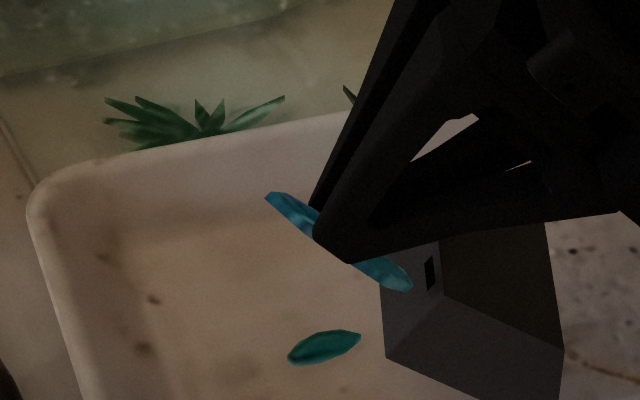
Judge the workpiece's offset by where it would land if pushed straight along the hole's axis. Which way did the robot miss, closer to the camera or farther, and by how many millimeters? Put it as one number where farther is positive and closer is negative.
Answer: -5 mm
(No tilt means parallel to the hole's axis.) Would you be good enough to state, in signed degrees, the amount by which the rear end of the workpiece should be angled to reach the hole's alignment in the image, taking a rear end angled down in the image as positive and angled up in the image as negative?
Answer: +7°
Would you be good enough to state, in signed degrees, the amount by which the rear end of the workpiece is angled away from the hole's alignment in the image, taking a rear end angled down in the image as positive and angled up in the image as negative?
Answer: -7°
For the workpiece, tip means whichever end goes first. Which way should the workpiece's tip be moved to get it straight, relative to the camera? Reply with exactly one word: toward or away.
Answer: toward
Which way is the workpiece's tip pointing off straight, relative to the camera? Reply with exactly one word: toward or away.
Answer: away
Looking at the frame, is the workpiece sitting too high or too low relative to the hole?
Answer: Too low
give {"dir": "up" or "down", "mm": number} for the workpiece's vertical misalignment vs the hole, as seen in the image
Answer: {"dir": "down", "mm": 6}
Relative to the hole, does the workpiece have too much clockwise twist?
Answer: No.
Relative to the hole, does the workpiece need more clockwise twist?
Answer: Yes.
